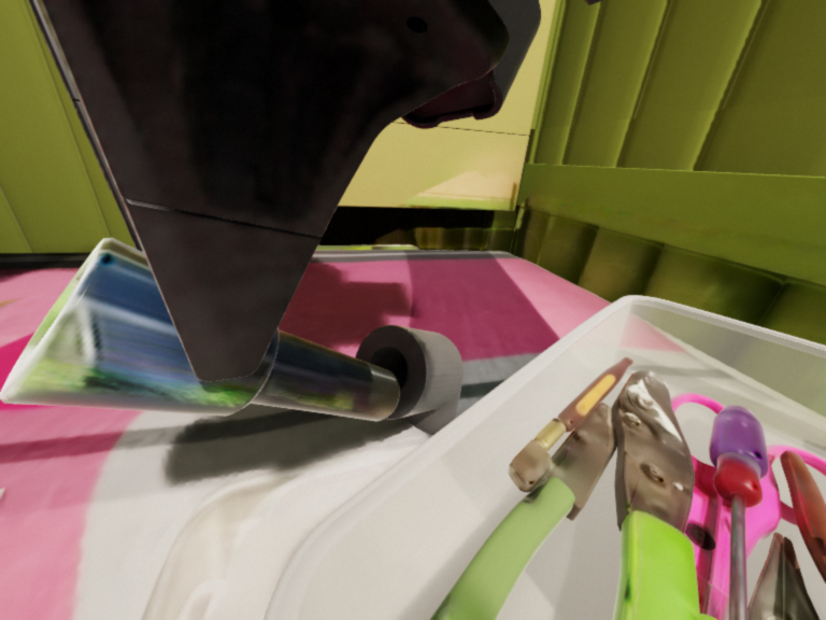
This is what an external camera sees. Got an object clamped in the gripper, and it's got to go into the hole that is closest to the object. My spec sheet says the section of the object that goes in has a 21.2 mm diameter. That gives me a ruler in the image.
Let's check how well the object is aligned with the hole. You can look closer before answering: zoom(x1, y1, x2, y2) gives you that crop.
zoom(210, 270, 450, 510)
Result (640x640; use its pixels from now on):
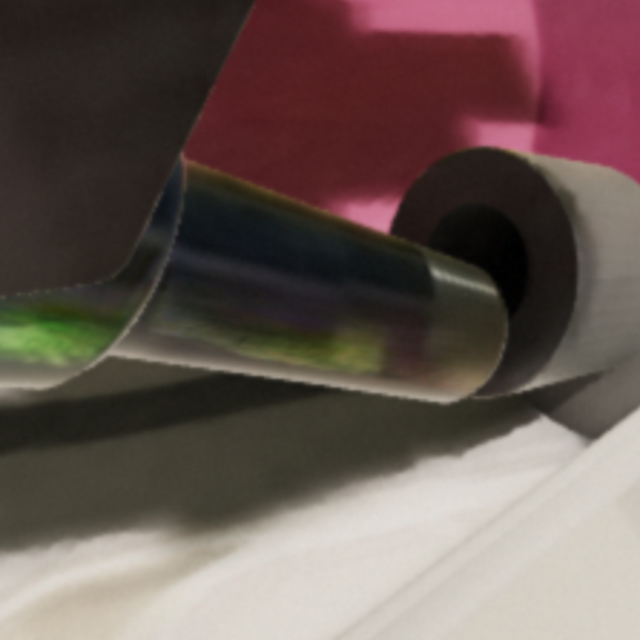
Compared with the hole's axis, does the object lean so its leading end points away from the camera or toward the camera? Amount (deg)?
2° toward
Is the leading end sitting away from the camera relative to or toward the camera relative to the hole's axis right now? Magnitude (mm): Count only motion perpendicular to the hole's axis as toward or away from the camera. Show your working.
Leading end at (458, 332), hole at (473, 269)
Gap along the axis ≈ 8.2 mm
Pushed straight in, it lands at (489, 328)
Its miss has a component of 12.3 px toward the camera
Scale that way ≈ 4.84 px/mm
Offset = 12.3 / 4.84 = 2.5 mm
=> 2.5 mm toward
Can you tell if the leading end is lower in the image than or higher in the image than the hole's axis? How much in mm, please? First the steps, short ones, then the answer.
Leading end at (458, 332), hole at (473, 269)
Gap along the axis ≈ 8.2 mm
Pushed straight in, it lands at (489, 328)
Its miss has a component of 60.6 px down in the image
Scale that way ≈ 6.18 px/mm
Offset = 60.6 / 6.18 = 9.8 mm
=> 9.8 mm lower
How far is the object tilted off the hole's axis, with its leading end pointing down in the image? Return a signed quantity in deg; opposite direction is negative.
14
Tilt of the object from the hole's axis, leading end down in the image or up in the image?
down
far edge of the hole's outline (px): (422, 274)
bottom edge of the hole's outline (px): (477, 336)
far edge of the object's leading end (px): (409, 336)
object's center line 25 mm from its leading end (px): (337, 300)
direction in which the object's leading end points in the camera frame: [0.57, 0.37, 0.73]
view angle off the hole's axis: 37°
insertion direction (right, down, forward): [0.54, 0.14, 0.83]
